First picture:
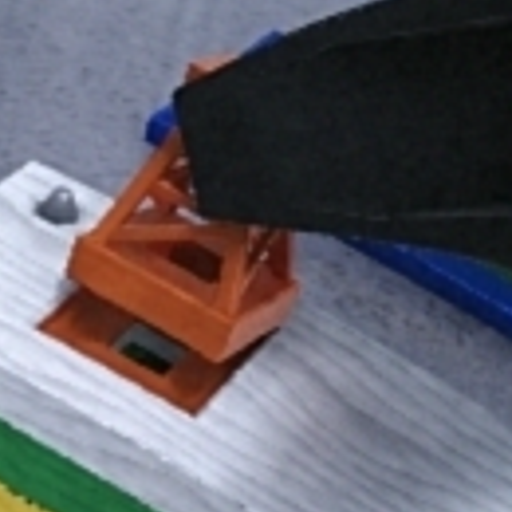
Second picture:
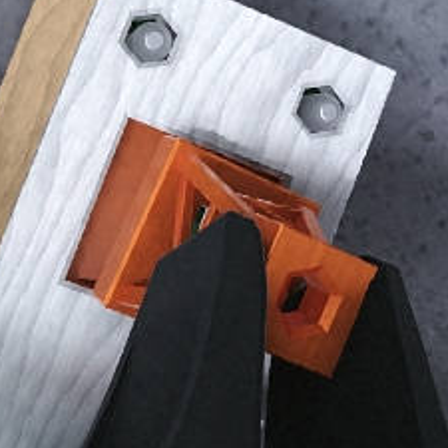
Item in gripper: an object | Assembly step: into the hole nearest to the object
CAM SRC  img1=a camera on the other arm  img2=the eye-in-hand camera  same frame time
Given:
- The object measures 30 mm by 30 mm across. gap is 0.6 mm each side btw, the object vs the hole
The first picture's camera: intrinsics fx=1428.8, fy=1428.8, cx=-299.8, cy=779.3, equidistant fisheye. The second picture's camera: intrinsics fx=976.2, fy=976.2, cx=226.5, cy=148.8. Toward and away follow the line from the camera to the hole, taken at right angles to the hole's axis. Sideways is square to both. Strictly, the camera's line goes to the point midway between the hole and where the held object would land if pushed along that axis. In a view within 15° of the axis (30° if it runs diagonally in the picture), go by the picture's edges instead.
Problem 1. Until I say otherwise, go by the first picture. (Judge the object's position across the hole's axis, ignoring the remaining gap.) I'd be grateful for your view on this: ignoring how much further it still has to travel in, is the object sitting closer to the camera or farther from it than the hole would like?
farther
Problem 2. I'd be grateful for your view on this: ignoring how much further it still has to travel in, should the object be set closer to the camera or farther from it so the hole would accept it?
closer
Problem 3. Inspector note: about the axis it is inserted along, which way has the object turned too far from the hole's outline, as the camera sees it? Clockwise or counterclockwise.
clockwise
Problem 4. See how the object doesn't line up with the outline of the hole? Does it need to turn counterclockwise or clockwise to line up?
counterclockwise
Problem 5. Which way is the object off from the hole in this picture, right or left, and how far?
Right, 2 mm
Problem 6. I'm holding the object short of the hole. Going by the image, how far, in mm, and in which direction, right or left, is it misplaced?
2 mm, right
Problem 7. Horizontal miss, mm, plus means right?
2 mm
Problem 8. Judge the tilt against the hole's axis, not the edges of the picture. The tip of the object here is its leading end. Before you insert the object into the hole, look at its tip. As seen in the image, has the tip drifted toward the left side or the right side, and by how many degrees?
The left side, 4.2 degrees
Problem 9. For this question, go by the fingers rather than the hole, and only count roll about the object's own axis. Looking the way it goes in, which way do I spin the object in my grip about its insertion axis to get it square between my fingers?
Counterclockwise
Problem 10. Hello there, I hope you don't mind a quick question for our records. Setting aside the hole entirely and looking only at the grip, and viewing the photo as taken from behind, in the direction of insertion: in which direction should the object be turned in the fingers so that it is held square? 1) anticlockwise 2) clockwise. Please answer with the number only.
1
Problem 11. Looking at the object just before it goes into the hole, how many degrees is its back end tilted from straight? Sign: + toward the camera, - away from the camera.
-11.7°
